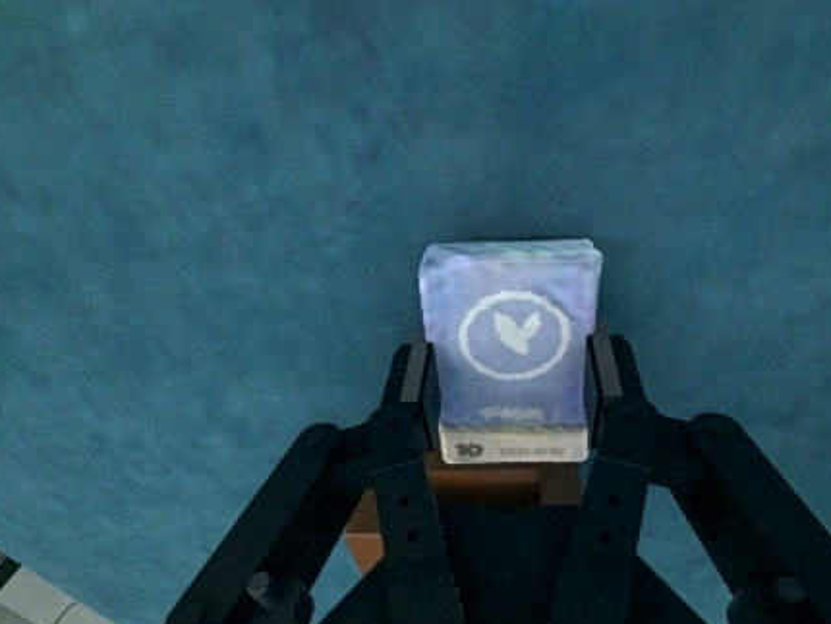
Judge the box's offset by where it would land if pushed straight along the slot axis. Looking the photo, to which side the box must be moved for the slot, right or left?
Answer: Left
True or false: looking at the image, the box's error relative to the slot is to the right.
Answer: True
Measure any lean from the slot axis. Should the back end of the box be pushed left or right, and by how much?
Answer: Left, 2°
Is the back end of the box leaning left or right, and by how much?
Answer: Right, 2°
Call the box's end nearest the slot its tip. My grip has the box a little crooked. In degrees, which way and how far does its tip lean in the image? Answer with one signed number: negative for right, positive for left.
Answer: 2°
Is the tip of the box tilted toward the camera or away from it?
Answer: toward
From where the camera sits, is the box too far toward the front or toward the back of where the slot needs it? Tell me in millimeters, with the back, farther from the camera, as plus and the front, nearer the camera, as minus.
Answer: -4.0 mm
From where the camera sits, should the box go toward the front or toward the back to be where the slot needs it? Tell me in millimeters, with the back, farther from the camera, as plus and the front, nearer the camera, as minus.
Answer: +4.0 mm
